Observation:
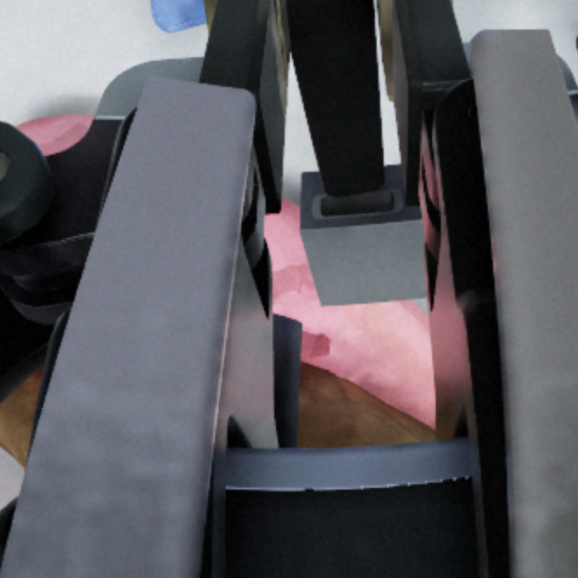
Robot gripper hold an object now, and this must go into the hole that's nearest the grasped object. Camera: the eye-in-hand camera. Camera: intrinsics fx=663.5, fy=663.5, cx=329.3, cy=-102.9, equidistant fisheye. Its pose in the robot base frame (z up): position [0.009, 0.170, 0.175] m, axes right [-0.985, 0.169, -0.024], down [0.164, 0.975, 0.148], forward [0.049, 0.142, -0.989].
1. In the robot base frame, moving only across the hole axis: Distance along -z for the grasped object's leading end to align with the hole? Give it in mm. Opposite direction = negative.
-2
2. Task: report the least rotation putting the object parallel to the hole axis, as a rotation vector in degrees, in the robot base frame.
[1, 0, 0]
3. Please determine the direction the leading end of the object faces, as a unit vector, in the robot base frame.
[0.06, 0.93, -0.35]
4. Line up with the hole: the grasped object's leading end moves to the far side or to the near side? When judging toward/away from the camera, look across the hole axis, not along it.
Near side
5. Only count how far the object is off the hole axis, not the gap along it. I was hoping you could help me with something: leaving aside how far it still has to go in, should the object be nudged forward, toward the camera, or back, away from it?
forward
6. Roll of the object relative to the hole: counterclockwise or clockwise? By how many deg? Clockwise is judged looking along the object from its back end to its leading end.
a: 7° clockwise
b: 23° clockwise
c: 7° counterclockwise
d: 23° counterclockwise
c
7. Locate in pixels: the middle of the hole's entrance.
[357, 203]
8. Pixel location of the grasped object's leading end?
[355, 189]
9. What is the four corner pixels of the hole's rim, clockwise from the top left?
[320, 196], [393, 190], [395, 210], [320, 216]
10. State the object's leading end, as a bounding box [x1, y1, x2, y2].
[328, 178, 383, 200]
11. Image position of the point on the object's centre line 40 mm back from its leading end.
[336, 51]
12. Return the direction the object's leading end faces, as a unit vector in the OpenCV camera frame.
[0.11, 0.87, 0.48]
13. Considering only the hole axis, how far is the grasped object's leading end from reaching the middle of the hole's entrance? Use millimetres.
2 mm
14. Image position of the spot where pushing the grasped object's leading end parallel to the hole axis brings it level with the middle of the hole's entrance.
[356, 194]
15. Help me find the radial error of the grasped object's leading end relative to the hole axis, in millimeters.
3 mm
